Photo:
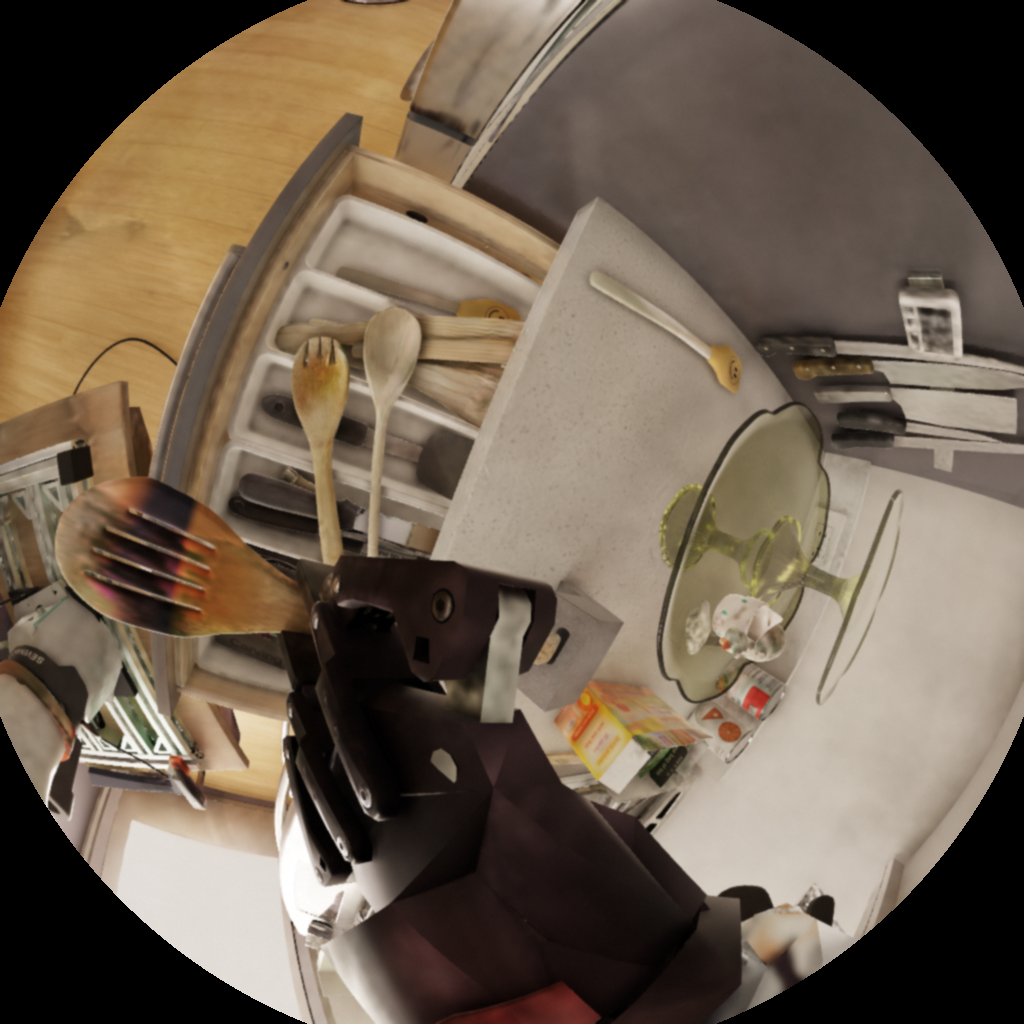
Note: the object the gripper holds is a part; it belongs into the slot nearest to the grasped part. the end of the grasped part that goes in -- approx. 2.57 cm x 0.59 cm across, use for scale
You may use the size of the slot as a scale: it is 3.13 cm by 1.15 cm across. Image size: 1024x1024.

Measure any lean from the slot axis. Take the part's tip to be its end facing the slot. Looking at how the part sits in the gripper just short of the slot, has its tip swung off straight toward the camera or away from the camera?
Its tip has swung 6° toward the camera.
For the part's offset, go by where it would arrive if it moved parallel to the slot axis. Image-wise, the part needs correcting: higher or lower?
Higher
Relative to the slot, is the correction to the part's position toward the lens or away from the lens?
Away from the lens
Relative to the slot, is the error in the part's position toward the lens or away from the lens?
Toward the lens
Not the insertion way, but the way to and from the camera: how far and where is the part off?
7.5 mm too close to the camera
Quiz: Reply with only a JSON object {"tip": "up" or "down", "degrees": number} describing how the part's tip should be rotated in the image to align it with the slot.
{"tip": "up", "degrees": 4}
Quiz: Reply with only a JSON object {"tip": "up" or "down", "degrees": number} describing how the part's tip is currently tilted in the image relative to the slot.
{"tip": "down", "degrees": 4}
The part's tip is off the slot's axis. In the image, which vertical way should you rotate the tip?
Up
